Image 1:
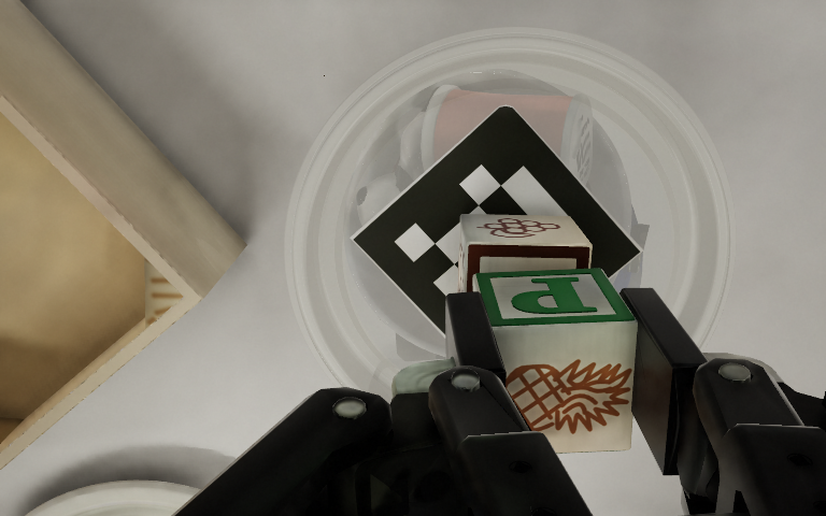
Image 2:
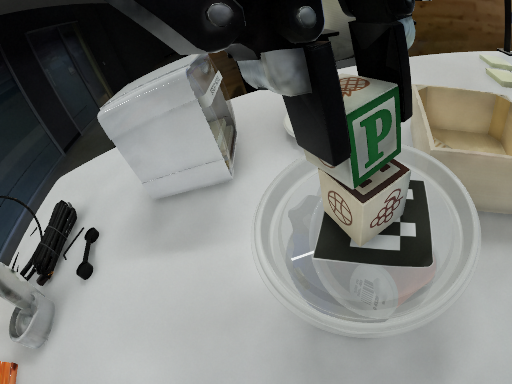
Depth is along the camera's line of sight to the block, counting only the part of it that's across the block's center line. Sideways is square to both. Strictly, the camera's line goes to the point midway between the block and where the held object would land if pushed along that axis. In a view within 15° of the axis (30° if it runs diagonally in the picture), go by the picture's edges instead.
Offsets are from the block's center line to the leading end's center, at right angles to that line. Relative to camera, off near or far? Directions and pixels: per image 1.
Far
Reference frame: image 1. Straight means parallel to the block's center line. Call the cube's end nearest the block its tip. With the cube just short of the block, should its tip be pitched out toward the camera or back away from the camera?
Back away from the camera
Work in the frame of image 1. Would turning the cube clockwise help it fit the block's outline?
Yes.
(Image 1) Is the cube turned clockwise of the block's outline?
No.
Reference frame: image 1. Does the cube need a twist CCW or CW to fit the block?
It needs a 3° twist CW.
